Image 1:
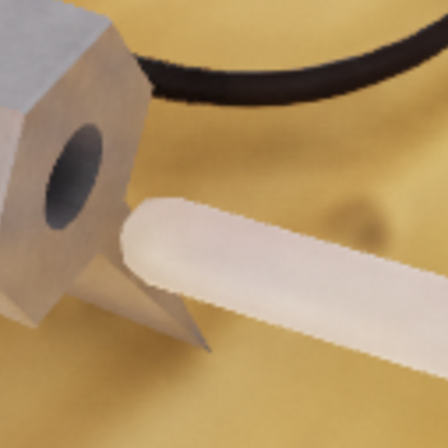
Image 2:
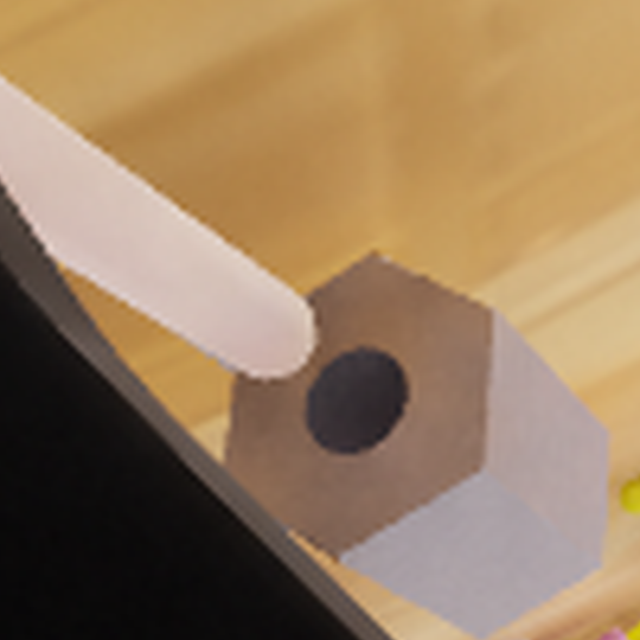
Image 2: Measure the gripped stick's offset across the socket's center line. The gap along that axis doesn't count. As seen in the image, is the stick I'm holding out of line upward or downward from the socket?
upward
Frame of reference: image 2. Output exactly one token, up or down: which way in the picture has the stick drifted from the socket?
up
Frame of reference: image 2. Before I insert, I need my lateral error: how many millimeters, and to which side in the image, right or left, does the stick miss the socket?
3.6 mm, left
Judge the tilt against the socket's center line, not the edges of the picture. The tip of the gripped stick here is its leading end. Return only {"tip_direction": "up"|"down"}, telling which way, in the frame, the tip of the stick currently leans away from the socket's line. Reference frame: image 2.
{"tip_direction": "up"}
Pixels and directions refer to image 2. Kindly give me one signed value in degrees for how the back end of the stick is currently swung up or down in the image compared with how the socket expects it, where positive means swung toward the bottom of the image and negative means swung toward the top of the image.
+4°
